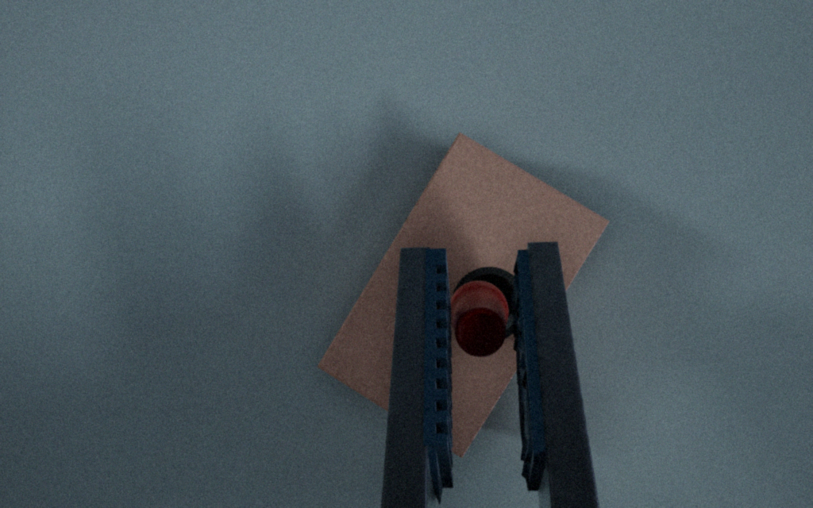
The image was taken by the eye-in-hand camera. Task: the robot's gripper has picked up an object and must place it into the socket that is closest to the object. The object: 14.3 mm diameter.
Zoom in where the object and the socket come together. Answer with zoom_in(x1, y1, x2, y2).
zoom_in(400, 220, 550, 370)
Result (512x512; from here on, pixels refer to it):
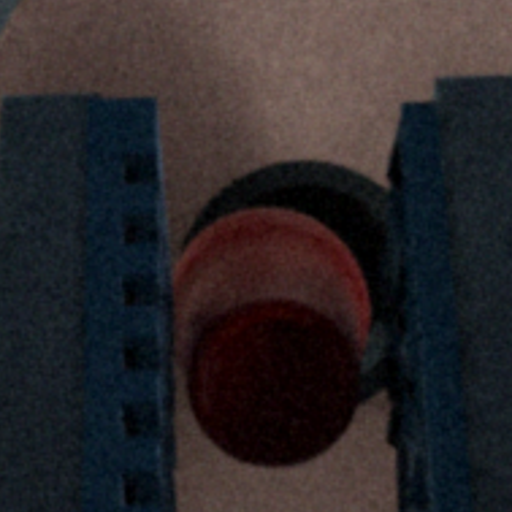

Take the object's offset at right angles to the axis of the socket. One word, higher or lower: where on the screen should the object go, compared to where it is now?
higher

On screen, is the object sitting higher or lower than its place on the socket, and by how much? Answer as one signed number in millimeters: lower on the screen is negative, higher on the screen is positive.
-0.6 mm

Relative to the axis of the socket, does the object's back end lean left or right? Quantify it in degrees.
1° left

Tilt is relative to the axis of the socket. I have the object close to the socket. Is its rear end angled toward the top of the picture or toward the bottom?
Bottom

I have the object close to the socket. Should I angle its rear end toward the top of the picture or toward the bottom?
Top

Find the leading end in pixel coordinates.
[267, 305]

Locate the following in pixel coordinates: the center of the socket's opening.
[303, 288]

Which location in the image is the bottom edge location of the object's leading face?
[266, 403]

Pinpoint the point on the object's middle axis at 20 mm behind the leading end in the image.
[270, 351]

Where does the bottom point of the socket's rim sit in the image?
[303, 392]

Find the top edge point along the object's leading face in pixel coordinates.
[267, 206]

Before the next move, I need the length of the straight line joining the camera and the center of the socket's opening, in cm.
18.0 cm

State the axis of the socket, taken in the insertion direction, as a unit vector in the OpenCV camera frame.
[0.08, 0.00, 1.00]

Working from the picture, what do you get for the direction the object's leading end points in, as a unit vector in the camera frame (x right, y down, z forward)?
[0.09, -0.07, 0.99]

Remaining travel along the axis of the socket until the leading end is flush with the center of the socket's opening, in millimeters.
Unclear from nearly end-on: roughly 1 to 20 mm. A side view would settle it.

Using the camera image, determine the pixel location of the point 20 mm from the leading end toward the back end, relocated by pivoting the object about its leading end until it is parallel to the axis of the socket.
[274, 331]

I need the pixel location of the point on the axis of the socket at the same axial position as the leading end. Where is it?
[307, 296]
